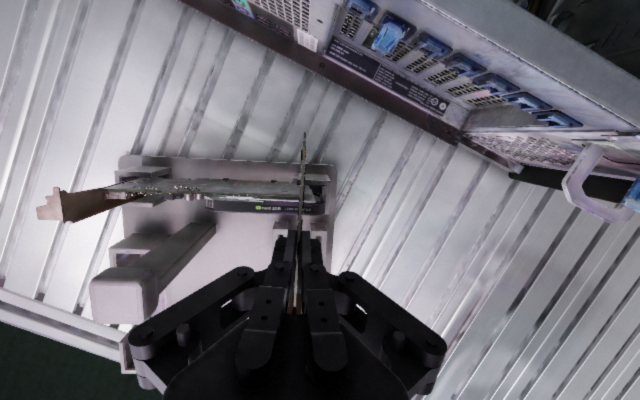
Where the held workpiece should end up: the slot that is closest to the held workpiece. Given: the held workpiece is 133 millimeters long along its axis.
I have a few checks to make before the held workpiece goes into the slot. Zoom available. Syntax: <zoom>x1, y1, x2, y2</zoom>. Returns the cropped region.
<zoom>180, 160, 400, 380</zoom>
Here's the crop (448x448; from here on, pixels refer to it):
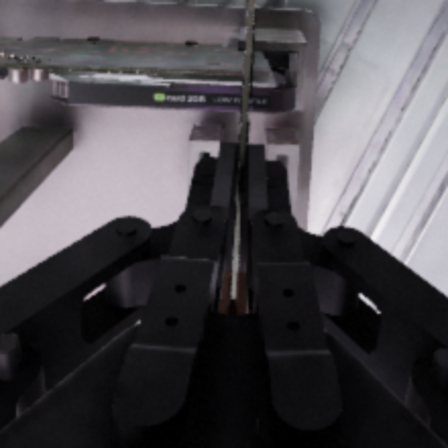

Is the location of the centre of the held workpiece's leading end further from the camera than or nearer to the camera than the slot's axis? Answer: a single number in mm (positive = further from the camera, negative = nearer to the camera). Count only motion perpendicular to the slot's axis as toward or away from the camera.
-6.0

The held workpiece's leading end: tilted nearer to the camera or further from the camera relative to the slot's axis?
further

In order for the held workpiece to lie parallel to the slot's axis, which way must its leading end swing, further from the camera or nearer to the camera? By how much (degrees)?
11° nearer

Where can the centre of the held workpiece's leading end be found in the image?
(234, 263)

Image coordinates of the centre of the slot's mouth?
(232, 294)

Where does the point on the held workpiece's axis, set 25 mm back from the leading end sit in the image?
(237, 224)

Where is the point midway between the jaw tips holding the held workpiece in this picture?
(240, 179)

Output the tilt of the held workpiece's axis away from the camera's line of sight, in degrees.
34

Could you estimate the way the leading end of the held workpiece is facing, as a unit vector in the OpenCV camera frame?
[-0.09, 0.77, 0.63]

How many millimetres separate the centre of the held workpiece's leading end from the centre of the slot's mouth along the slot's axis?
23.6 mm

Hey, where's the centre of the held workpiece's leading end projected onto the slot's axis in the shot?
(235, 252)

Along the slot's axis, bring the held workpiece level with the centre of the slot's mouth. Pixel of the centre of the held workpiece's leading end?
(232, 305)
